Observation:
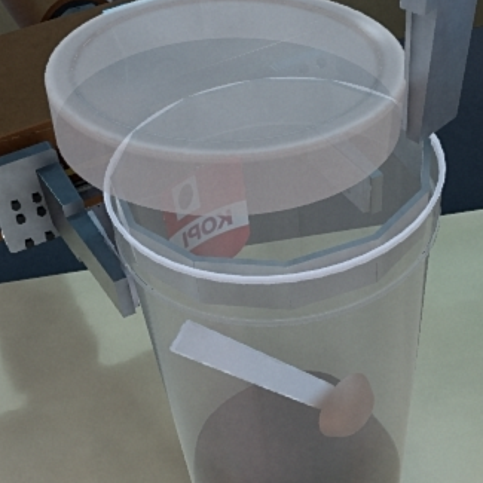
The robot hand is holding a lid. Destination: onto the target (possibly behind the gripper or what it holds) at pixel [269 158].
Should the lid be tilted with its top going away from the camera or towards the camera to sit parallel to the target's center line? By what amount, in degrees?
Towards, 1°
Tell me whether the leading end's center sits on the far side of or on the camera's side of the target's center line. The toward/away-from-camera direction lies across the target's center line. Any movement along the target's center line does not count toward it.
Far side
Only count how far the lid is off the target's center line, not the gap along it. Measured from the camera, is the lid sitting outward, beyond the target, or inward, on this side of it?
Outward
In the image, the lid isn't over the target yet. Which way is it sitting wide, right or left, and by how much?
Left, 10.4 mm
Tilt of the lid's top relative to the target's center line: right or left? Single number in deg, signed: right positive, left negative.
+5
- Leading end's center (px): [227, 112]
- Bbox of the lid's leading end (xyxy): [55, 37, 400, 216]
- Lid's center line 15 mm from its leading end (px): [226, 63]
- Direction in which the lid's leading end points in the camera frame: [0.02, 0.75, 0.66]
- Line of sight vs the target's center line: 55°
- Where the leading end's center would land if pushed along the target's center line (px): [230, 137]
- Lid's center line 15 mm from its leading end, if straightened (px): [221, 64]
